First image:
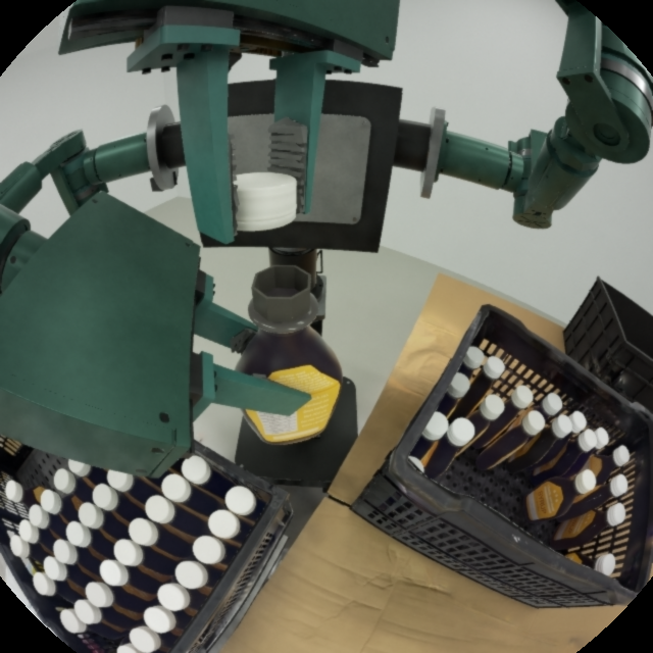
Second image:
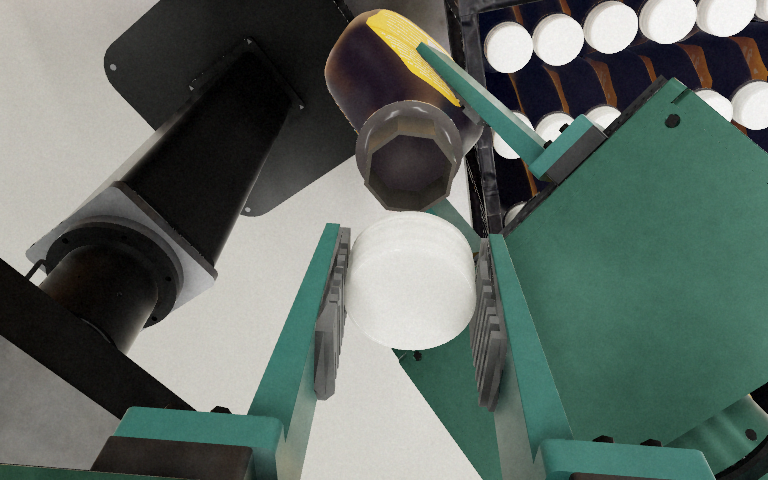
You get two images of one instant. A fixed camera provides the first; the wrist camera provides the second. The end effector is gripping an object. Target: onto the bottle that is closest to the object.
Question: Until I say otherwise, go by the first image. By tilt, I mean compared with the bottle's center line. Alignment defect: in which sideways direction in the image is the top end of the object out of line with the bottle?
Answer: Right

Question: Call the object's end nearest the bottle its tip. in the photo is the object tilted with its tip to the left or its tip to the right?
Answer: left

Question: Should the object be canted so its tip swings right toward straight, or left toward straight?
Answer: Right

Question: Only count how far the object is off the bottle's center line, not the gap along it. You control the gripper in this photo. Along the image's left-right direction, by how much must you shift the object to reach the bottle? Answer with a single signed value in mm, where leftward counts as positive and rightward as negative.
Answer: -9.9 mm

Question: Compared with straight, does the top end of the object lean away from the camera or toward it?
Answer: away

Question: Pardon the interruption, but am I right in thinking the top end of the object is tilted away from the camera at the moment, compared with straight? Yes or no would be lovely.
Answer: Yes

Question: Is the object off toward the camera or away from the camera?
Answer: away from the camera
